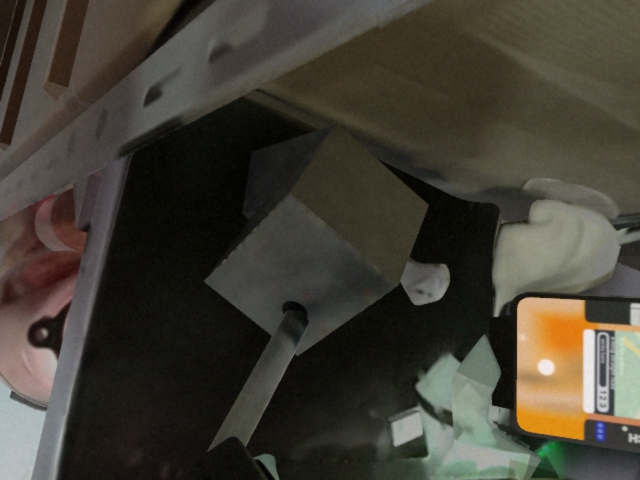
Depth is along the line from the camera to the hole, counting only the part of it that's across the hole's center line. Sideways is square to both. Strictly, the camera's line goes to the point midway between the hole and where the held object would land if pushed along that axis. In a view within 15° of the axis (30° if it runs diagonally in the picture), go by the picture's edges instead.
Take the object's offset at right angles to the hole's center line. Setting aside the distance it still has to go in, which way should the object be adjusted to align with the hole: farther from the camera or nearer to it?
Farther

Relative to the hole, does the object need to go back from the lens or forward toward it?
Back from the lens, 1.9 mm.

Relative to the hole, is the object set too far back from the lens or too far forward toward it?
Too far forward toward the lens, 1.9 mm.

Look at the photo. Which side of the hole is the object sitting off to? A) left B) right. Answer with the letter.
B

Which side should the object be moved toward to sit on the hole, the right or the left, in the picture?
left

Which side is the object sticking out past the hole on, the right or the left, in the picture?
right

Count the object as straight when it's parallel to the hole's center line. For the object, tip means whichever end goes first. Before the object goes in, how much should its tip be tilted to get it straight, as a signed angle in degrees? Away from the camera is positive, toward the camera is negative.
+7.5°
